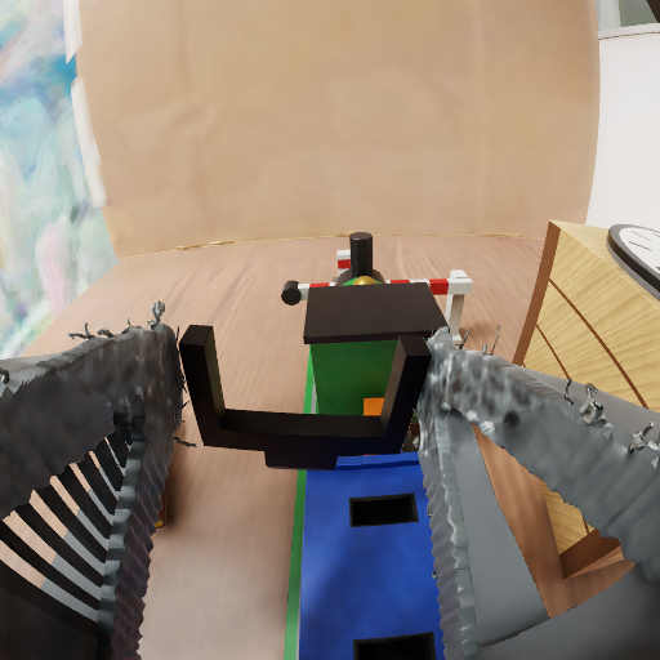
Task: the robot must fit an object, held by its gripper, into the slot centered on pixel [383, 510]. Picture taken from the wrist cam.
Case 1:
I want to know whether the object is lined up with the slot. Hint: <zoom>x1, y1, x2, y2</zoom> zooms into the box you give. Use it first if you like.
<zoom>100, 240, 420, 560</zoom>
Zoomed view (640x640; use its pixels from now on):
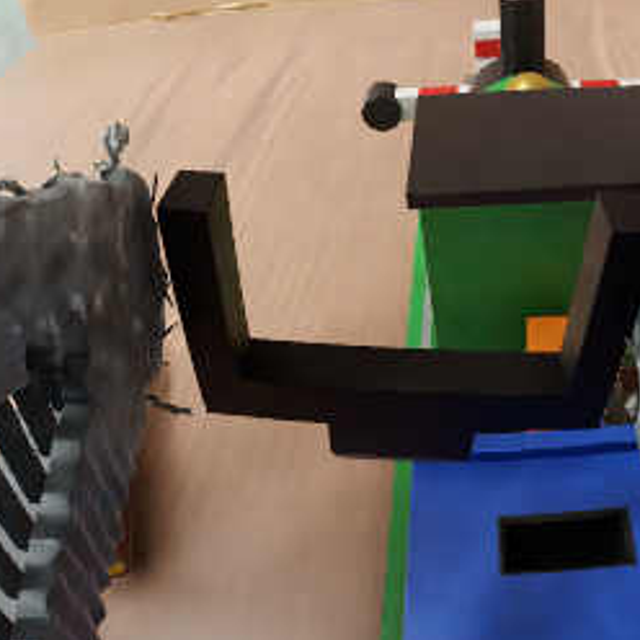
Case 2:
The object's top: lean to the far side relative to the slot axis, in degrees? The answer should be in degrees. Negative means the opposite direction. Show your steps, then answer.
Lower end at [401, 444]
30 mm back along its center line: [406, 293]
If it were straight, that would be at [368, 304]
The difference has a component of 12.3 px to the far side
At about 6.18 px/mm, that's 12.3 / 6.18 = 2.0 mm
Its top leans asin(2.0 / 30) = 4° that way, so its lower end points to the near side
Final answer: 4
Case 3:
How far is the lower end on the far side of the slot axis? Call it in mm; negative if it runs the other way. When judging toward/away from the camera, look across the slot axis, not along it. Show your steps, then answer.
Lower end at [401, 444], slot at [566, 541]
Gap along the axis ≈ 29.1 mm
Pushed straight in, it lands at [422, 525]
Its miss has a component of 23.9 px to the far side
Scale that way ≈ 4.9 px/mm
Offset = 23.9 / 4.9 = 4.9 mm
Final answer: 4.9
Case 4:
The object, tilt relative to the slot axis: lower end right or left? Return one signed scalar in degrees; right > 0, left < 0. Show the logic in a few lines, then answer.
Lower end at [401, 444]
30 mm back along its center line: [406, 293]
If it were straight, that would be at [368, 304]
The difference has a component of 35.9 px right
At about 8.57 px/mm, that's 35.9 / 8.57 = 4.2 mm
Its top leans asin(4.2 / 30) = 8° that way, so its lower end points left
Final answer: -8
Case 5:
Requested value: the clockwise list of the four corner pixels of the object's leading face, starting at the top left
[338, 421], [466, 426], [468, 466], [333, 460]
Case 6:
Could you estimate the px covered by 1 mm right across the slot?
5.6
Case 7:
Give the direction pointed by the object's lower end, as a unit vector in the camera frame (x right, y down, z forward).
[-0.08, 0.85, 0.52]
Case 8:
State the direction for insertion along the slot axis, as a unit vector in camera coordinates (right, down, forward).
[0.06, 0.81, 0.58]
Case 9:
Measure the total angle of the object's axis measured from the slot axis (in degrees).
9°
